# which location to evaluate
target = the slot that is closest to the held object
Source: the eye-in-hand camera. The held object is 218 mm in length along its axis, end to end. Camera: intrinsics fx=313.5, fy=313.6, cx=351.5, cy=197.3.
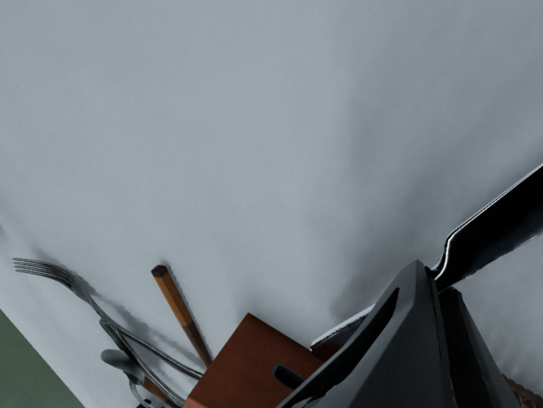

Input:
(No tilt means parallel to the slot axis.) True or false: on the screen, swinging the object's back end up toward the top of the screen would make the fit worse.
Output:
False
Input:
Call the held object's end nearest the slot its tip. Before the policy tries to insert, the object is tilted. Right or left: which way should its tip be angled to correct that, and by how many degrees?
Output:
Right, 5 degrees
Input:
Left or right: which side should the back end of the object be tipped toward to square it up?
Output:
Left
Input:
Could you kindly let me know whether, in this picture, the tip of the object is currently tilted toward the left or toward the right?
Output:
The tip is tilted toward the left.
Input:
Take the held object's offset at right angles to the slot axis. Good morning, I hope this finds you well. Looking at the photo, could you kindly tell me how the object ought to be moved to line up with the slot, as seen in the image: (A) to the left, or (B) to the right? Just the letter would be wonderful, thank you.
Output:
A
